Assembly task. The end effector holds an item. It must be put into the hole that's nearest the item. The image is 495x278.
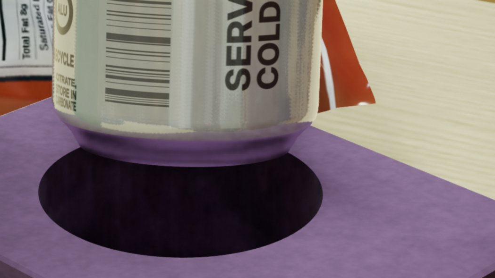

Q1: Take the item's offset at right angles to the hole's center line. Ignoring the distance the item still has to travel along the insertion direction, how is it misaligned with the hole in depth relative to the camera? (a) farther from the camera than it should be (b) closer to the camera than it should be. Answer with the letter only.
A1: a
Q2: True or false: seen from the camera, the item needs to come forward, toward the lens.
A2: True
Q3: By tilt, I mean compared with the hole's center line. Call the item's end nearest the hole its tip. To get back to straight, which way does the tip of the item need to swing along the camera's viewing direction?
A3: Away from the camera
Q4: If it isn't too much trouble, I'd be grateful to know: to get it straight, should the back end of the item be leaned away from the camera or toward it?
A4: Toward
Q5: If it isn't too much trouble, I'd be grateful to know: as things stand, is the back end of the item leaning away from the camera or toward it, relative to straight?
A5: Away
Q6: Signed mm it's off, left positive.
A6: -0.6 mm
